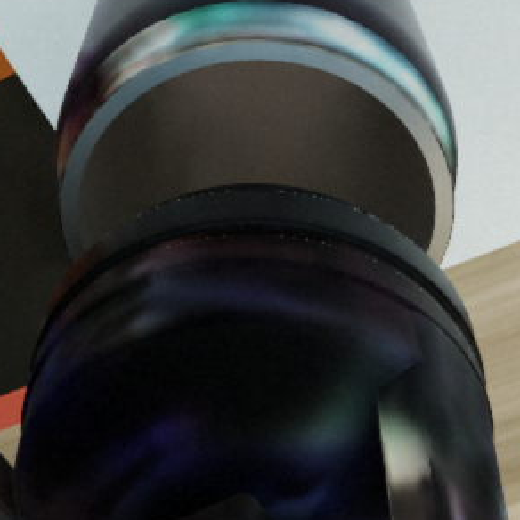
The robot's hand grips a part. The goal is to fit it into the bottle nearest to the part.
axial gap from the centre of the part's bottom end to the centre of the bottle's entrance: 21.5 mm
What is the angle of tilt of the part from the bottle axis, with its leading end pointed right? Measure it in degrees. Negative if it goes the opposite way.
1
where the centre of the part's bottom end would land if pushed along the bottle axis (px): (254, 274)
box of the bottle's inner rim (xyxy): [77, 58, 435, 357]
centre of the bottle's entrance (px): (255, 221)
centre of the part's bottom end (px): (255, 345)
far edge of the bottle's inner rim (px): (257, 358)
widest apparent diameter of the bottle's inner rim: 358 px
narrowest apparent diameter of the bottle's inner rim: 297 px
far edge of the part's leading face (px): (257, 481)
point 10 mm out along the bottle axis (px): (255, 251)
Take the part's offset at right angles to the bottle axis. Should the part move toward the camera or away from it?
toward
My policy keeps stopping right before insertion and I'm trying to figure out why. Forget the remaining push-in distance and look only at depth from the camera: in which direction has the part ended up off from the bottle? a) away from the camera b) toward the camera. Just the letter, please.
a
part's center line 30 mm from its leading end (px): (254, 471)
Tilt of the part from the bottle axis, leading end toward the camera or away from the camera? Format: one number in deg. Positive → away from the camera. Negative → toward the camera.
1
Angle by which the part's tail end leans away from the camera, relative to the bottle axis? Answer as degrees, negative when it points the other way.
-1
